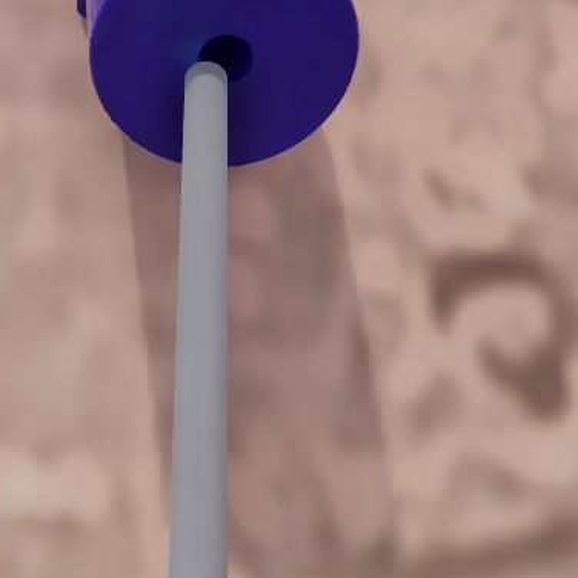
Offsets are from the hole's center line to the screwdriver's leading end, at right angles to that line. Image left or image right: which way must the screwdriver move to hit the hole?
Image right

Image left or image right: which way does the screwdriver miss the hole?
Image left

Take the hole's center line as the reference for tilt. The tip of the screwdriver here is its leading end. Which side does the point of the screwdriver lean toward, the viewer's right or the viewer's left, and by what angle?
The viewer's right, 6°

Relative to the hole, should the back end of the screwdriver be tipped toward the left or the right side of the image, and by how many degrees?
Toward the right side, 6 degrees

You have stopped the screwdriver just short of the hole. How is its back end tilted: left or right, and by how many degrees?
Left, 6°
